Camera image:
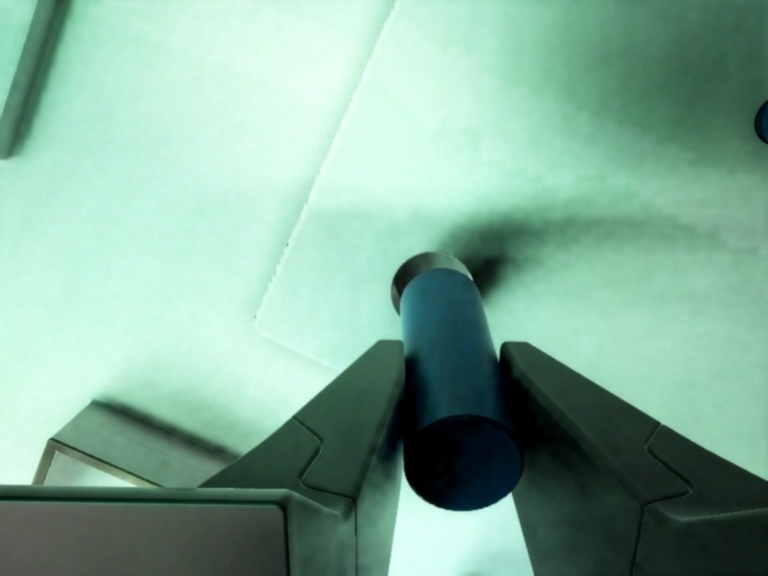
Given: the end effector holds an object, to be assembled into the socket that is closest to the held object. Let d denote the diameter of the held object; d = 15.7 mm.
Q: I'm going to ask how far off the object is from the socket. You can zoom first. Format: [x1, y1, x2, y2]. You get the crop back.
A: [220, 180, 570, 530]
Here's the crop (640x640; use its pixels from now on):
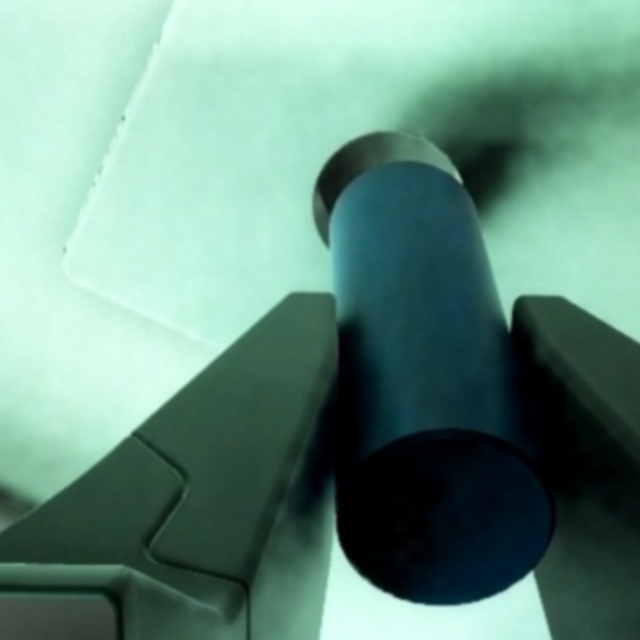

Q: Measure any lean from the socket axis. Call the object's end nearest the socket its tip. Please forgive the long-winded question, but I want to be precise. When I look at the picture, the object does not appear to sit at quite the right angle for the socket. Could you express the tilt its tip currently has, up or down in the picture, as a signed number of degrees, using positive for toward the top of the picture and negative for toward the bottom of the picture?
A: +10°

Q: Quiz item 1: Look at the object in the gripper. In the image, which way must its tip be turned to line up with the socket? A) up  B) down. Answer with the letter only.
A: B

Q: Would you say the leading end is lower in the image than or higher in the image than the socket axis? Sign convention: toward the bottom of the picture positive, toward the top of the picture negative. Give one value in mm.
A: 0.5

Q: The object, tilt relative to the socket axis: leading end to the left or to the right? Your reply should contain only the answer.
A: left

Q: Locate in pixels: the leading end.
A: (403, 227)

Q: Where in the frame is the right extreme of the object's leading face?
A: (477, 227)

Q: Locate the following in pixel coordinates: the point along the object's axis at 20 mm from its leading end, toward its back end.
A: (417, 321)

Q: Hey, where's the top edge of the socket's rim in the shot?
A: (390, 130)

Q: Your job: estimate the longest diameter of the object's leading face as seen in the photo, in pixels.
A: 148

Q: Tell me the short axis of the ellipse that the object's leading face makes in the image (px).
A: 132

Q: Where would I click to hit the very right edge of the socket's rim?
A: (464, 206)

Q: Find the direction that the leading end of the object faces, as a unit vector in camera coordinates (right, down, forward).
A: [0.01, -0.41, 0.91]

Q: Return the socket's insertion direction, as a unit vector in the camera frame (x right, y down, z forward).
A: [0.04, -0.25, 0.97]

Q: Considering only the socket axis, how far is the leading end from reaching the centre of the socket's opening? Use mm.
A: Unclear from nearly end-on: about 0 to 14 mm. A look from the side would settle it.

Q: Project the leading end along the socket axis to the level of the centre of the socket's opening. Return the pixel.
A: (401, 209)

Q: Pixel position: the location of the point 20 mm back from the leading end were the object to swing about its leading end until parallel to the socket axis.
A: (411, 286)

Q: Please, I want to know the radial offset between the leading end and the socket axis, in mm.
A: 1.5
